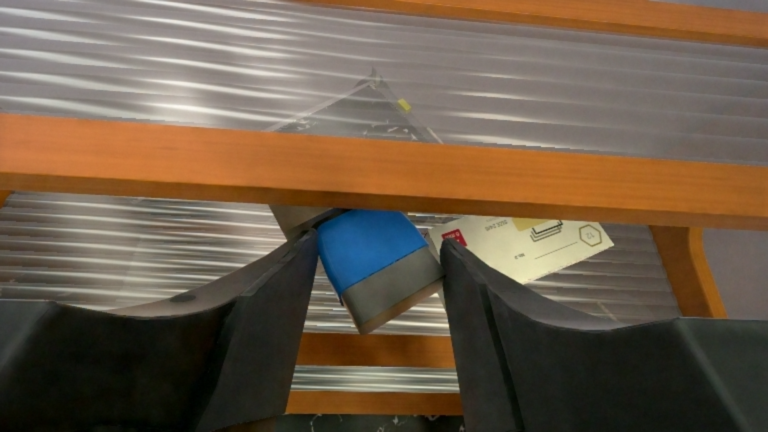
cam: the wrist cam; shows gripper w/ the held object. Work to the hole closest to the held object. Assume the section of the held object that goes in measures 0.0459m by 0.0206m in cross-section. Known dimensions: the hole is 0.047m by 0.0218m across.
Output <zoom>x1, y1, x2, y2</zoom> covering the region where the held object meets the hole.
<zoom>230, 150, 420, 340</zoom>
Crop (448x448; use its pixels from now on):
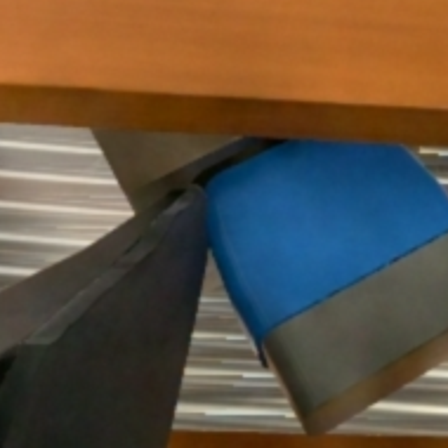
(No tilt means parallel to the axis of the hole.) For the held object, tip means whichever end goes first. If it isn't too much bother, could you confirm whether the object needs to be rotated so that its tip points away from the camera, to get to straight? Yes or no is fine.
No
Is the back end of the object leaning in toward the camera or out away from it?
toward
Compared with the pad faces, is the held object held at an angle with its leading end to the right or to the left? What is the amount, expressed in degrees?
32 degrees left
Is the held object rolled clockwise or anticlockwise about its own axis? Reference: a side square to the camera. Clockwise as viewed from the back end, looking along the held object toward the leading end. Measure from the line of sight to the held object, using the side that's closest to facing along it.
Clockwise
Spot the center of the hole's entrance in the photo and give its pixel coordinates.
(294, 147)
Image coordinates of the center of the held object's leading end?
(283, 163)
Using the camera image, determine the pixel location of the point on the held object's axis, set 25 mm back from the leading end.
(340, 254)
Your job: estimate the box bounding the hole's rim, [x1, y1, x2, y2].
[188, 76, 391, 217]
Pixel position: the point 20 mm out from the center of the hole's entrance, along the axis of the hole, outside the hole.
(342, 223)
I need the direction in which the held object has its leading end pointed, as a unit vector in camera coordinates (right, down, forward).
[-0.51, -0.72, 0.48]
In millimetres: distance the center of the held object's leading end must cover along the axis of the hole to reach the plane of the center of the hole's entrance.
1.8 mm
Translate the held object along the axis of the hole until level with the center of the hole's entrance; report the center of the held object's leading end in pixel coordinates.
(279, 157)
